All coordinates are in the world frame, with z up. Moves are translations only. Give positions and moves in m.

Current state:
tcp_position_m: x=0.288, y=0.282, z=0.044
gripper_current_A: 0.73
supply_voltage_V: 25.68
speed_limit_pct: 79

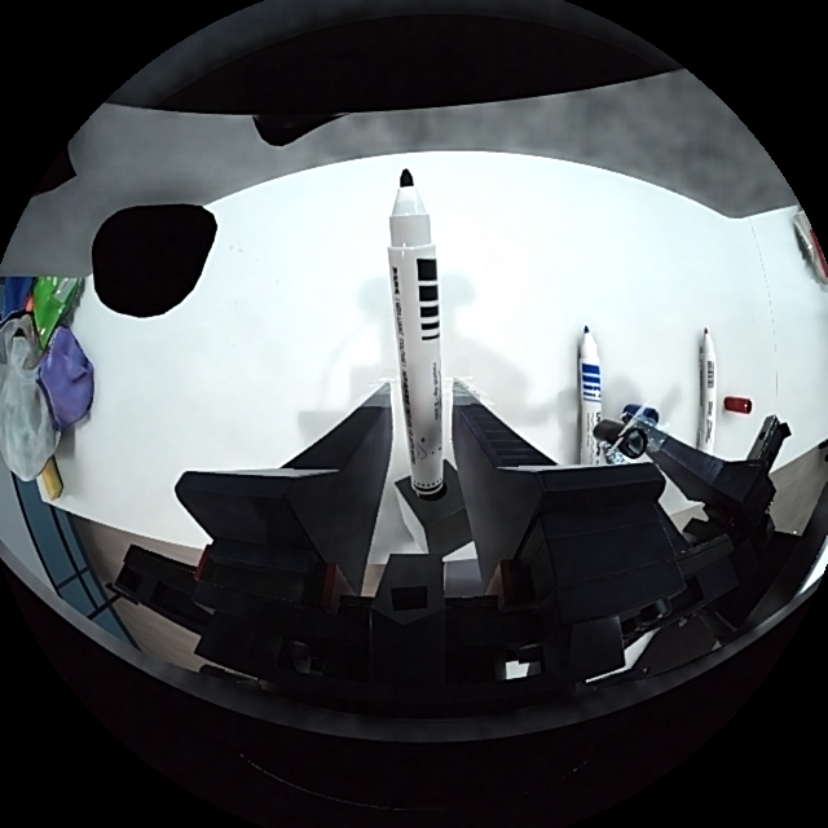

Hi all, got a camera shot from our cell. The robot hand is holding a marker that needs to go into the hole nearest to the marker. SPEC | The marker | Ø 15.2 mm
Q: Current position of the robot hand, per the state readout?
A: x=0.288, y=0.282, z=0.044
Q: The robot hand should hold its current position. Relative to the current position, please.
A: x=0.000, y=0.000, z=0.000
